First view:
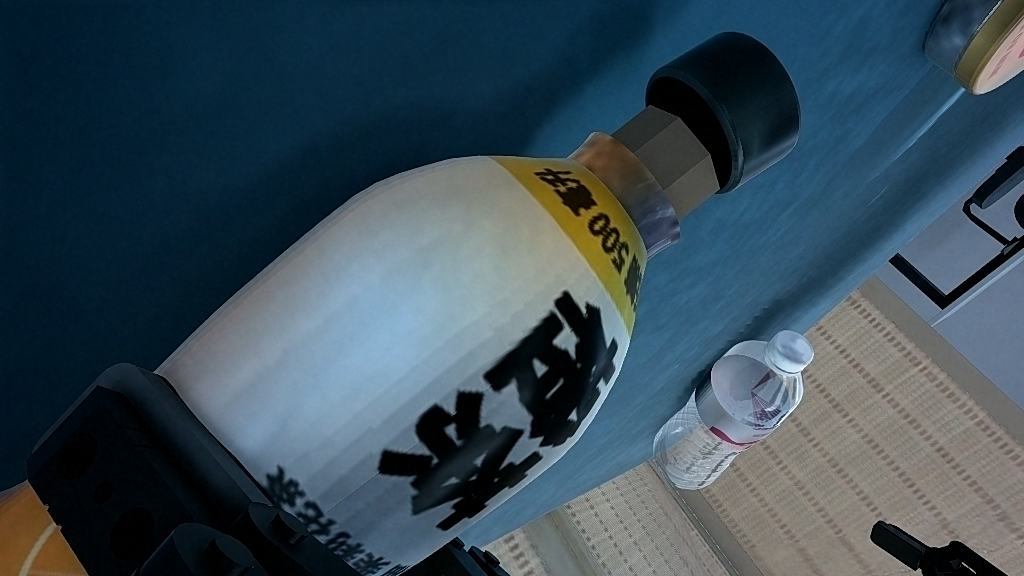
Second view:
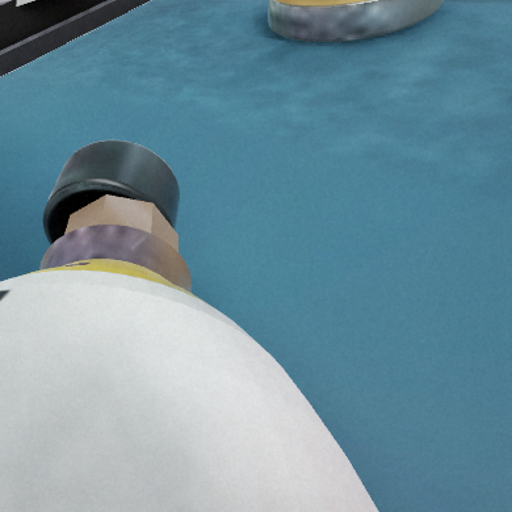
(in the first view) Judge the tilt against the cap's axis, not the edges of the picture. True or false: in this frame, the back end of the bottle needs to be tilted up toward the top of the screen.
True
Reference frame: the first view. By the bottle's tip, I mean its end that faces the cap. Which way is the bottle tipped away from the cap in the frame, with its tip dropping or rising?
rising
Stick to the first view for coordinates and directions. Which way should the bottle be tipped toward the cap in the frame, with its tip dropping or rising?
dropping
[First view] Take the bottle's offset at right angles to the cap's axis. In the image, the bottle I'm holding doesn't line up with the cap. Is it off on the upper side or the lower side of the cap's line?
lower
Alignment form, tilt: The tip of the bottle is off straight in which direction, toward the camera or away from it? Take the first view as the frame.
The tip is off straight by 4° toward the camera.
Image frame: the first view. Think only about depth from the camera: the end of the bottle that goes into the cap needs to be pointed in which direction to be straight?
Away from the camera
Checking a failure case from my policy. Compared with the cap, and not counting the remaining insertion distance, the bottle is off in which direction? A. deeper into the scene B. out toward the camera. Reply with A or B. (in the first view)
A
